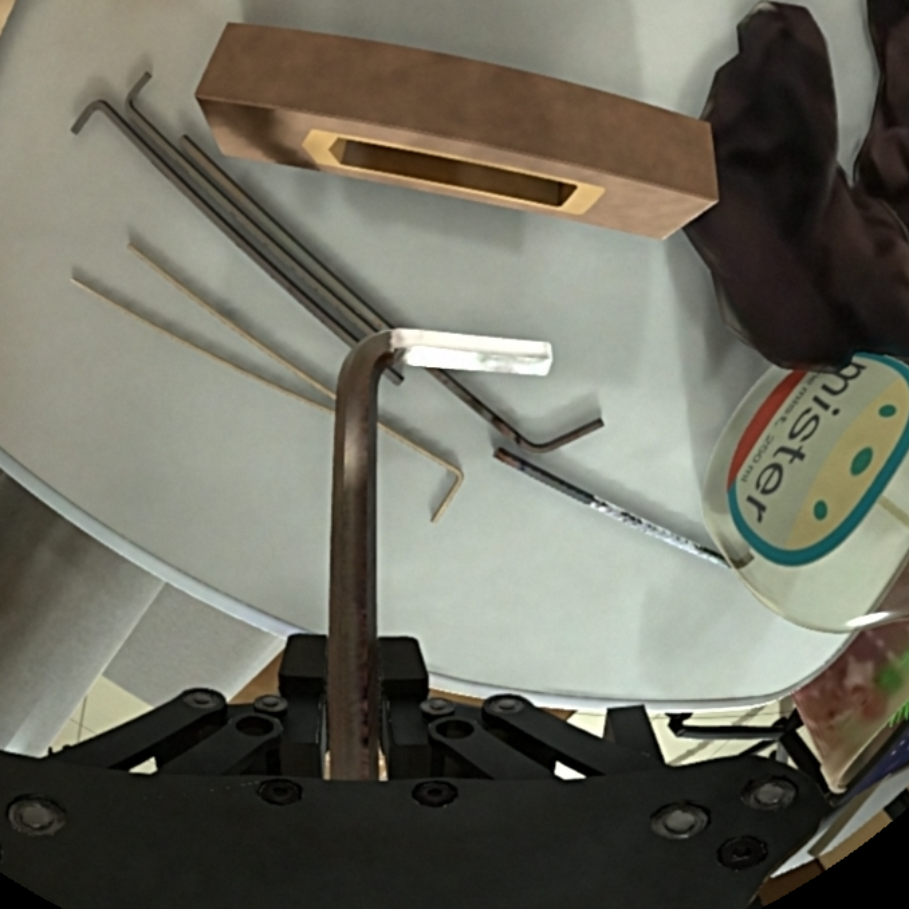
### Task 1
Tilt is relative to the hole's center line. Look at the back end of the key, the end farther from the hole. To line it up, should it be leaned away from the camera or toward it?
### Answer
Away

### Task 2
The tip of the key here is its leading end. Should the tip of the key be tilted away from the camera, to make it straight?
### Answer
No

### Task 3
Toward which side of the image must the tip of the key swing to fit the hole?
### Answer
Right

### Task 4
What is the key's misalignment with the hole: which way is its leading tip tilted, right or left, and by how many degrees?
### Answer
Left, 10.4 degrees

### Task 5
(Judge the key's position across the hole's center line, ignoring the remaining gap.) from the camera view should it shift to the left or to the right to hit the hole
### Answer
to the left

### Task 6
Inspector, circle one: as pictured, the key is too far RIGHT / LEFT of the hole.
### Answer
Right

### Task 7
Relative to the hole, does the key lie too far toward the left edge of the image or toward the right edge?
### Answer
It lies too far toward the right edge.

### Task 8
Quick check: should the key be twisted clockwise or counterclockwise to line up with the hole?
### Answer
counterclockwise

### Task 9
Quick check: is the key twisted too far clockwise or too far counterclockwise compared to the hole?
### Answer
clockwise

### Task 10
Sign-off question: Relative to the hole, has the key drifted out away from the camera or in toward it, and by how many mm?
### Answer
Out away from the camera, 23.2 mm

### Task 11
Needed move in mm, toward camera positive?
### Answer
23.2 mm

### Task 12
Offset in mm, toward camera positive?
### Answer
-23.2 mm

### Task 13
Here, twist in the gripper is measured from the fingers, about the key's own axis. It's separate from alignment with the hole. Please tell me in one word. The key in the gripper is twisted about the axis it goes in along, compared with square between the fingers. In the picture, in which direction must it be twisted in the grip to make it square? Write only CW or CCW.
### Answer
CCW
